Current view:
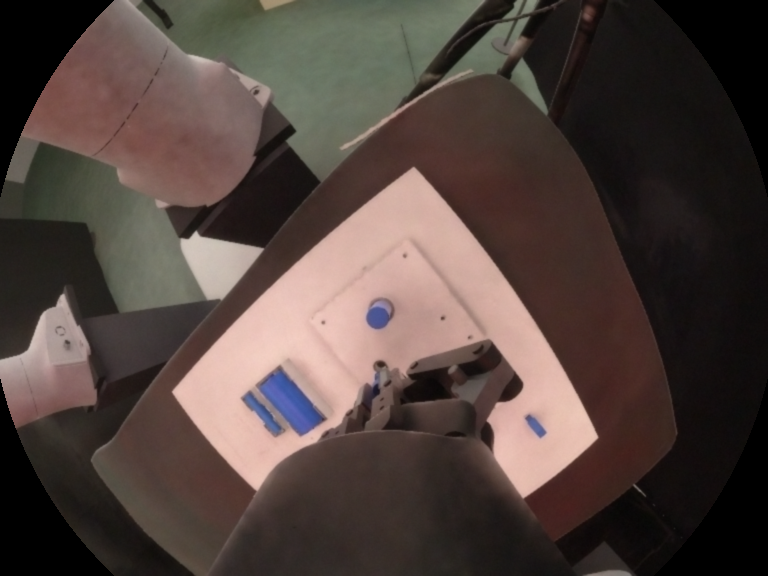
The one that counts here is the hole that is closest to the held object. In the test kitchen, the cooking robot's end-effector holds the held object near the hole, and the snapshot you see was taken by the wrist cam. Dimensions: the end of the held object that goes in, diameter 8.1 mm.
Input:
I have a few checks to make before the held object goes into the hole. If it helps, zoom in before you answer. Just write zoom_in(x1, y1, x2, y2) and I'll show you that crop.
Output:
zoom_in(330, 320, 430, 420)
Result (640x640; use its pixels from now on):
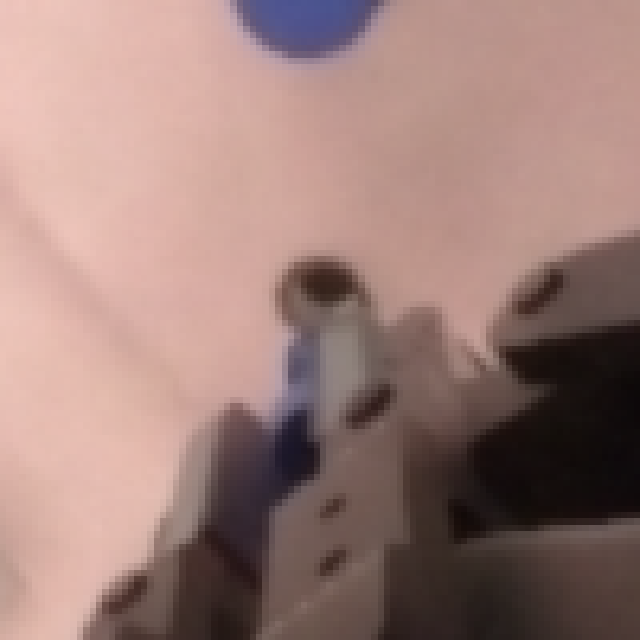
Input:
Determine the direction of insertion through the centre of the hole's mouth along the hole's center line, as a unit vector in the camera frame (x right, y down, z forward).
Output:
[0.05, -0.05, 1.00]
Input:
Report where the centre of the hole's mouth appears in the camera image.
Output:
[323, 299]
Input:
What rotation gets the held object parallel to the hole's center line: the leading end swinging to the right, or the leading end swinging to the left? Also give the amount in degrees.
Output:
Unclear from this view: probably between 20.0 deg left and 55.0 deg right. I'd look again from closer, or from another side.
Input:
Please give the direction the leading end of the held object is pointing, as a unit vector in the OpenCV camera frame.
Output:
[-0.06, -0.04, 1.00]
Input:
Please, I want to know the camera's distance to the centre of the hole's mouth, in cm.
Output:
23.9 cm
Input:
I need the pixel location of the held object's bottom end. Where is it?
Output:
[318, 360]
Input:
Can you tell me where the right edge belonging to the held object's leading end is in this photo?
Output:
[351, 365]
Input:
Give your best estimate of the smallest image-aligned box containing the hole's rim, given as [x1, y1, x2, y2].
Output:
[291, 269, 356, 329]
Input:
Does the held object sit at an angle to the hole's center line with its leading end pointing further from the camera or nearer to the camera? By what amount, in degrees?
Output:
Hard to tell from this view: probably between 12.0 deg nearer and 63.0 deg further. A closer look or another angle would help.
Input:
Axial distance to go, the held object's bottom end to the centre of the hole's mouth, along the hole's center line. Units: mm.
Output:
Can't tell exactly from this far: roughly 7 to 32 mm. A closer look would settle it.
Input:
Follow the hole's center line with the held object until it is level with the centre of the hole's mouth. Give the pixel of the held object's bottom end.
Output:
[329, 297]
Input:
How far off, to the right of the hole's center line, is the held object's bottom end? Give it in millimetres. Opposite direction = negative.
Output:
0.8
